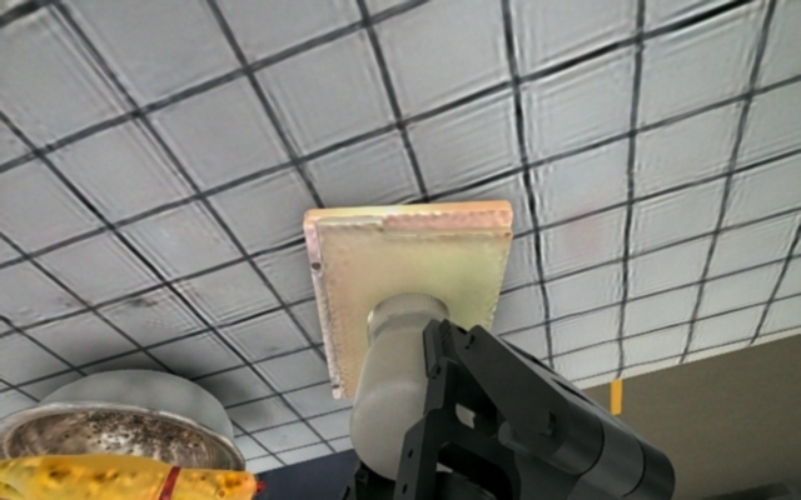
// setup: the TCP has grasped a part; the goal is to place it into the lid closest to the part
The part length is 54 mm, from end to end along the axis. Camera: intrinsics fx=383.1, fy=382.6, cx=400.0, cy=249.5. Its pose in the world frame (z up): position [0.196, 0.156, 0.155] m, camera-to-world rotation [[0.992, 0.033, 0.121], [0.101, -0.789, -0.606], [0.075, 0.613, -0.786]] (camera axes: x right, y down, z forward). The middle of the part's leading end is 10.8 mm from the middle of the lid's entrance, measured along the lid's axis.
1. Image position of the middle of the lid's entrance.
(411, 340)
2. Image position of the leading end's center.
(412, 357)
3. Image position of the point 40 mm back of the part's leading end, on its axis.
(411, 410)
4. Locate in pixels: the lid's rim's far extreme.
(414, 364)
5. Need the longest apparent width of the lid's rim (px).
79 px
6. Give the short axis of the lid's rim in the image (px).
50 px
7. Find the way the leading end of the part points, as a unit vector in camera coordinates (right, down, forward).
[0.04, -0.28, 0.96]
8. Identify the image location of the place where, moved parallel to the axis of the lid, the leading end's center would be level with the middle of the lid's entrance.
(410, 340)
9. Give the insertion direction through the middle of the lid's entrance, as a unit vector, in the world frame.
[0.00, 0.00, -1.00]
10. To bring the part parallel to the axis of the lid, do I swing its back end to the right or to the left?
Right
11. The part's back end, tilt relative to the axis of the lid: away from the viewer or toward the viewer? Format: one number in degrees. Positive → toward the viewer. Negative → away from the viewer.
+22
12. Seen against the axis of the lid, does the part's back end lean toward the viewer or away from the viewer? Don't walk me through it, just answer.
Toward
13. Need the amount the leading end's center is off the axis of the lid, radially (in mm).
0.4 mm
